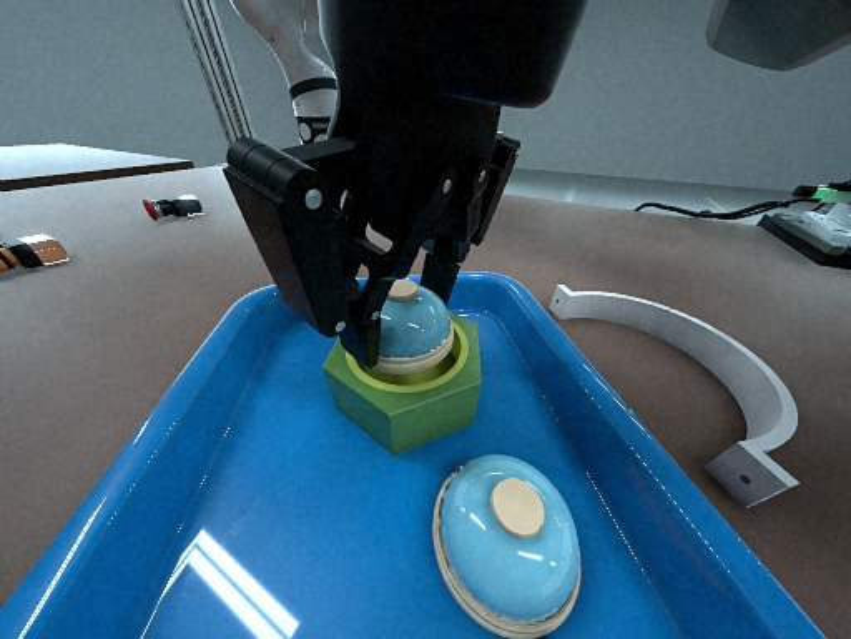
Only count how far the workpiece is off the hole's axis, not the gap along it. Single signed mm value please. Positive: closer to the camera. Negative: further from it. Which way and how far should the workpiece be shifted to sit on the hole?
3.4

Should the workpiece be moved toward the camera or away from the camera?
toward the camera

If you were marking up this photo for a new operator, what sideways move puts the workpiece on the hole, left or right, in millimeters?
Right, 3.0 mm

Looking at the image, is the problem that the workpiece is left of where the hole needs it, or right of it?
It's left of it.
